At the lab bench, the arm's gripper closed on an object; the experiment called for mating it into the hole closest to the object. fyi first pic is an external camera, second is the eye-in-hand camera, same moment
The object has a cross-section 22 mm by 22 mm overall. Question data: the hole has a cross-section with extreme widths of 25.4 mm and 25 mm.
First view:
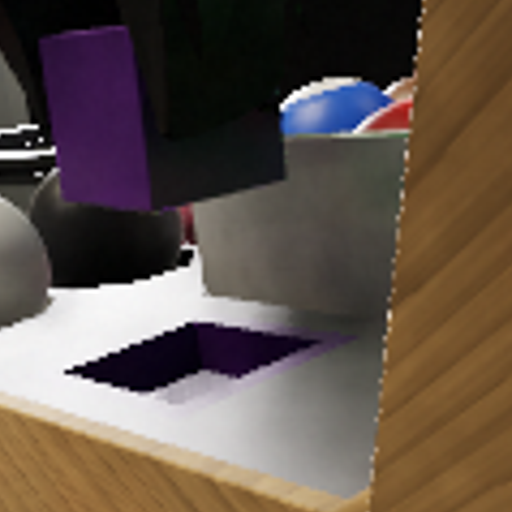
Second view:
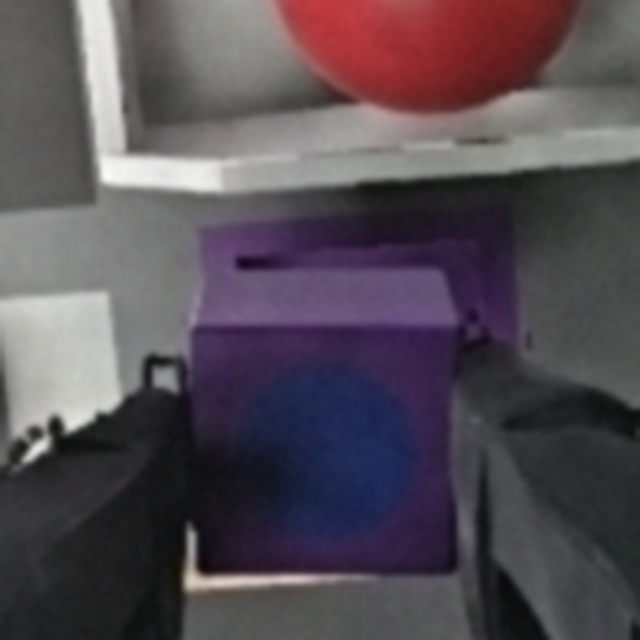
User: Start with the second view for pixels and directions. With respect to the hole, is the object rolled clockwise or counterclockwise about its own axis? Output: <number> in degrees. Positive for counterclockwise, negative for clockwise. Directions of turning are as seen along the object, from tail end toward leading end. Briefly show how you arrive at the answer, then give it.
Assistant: Across its leading end, its midline runs from [205, 384] to [441, 382]
Matched to the hole, that would run from [206, 391] to [441, 376]
So it's rolled about 3° clockwise
Answer: -3
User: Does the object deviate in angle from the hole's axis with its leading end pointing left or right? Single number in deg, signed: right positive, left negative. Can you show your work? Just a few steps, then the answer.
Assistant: Leading end at [323, 383]
20 mm back along its center line: [325, 447]
If it were straight, that would be at [320, 452]
The difference has a component of 4.4 px right
At about 11.98 px/mm, that's 4.4 / 11.98 = 0.4 mm
Its tail end leans asin(0.4 / 20) = 1° that way, so its leading end points left
Answer: -1
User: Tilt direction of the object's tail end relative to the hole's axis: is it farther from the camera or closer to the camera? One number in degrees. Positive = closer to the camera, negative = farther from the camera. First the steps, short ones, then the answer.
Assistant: If it were straight, the object would be seen about 17° from end-on
It's seen about 15° from end-on
Its tail end leans 17 - 15 = 2° closer to the camera, so its leading end points farther from the camera
Answer: +2
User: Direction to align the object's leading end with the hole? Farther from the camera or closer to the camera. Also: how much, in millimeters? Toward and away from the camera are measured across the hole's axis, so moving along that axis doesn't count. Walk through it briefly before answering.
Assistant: The second view: leading end at [323, 383], hole at [365, 365]
The first view: leading end at [172, 192], hole at [187, 357]
Let g be the gap along the axis, d the offset away from the second view's camera, and s the offset to the right in the second view
s ≈ -4.1 mm
In the second view it looks 1.6 mm out along the axis: 0.28 g + 0.96 d + 0.03 s = 1.6
In the first view it looks 21.9 mm out along the axis: 0.95 g - 0.17 d - 0.25 s = 21.9
Solving: g = 21.2 mm, d = -4.4 mm
Answer: Farther, 4.4 mm
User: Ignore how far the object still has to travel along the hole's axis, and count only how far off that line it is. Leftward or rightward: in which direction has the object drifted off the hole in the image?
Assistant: Leftward
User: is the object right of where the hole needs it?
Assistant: no
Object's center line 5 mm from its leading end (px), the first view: [168, 154]
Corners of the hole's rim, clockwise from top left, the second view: [234, 255], [482, 240], [491, 471], [253, 484]
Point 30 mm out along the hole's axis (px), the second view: [367, 459]
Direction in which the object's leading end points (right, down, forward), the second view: [0.01, -0.31, 0.95]
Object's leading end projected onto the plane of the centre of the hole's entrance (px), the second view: [326, 324]
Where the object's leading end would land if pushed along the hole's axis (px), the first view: [195, 343]
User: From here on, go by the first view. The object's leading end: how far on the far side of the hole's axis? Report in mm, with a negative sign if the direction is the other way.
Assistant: +5.8
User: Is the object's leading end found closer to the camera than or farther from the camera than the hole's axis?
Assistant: Farther
